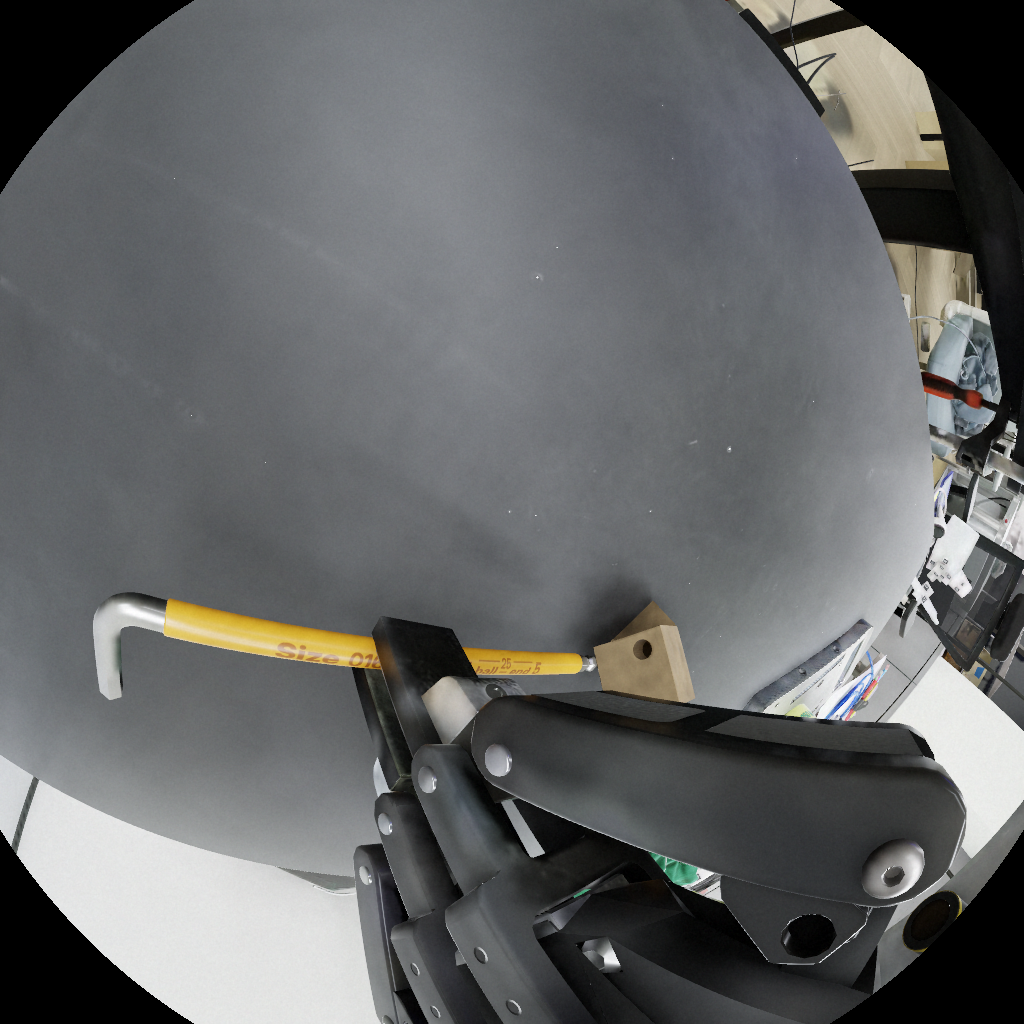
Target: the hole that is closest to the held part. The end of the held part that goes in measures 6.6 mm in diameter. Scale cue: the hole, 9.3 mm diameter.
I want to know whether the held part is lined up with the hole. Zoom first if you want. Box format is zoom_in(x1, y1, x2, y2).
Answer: zoom_in(540, 610, 680, 750)
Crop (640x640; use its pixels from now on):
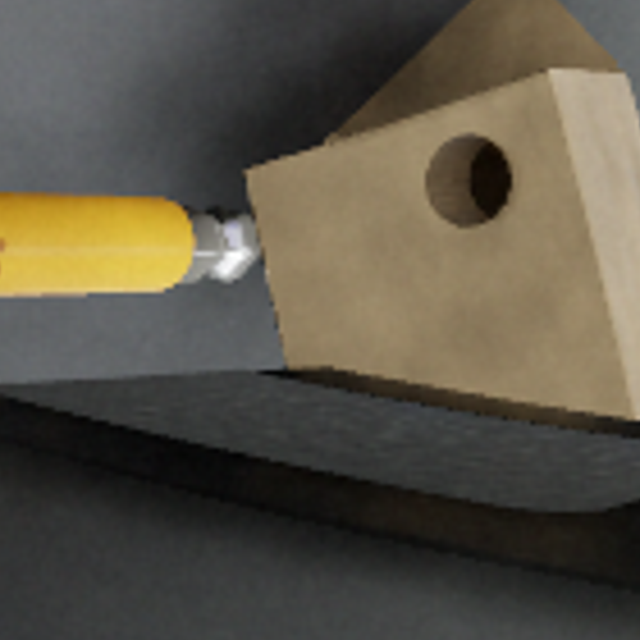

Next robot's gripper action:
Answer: Swing the held part's tail end 4° toward the camera, pivoting on its leading end. Shift the held part 4.3 mm up in the image and 8.8 mm toward the camera. Then slide it straight in.

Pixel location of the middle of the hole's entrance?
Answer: (468, 180)

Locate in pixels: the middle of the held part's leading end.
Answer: (236, 243)

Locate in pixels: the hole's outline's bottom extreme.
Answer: (470, 227)

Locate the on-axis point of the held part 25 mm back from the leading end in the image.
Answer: (51, 244)

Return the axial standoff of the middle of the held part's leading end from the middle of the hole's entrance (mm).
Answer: 31.1 mm

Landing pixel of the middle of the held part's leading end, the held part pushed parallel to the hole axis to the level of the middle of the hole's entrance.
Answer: (389, 230)

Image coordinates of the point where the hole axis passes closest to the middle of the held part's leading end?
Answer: (325, 187)
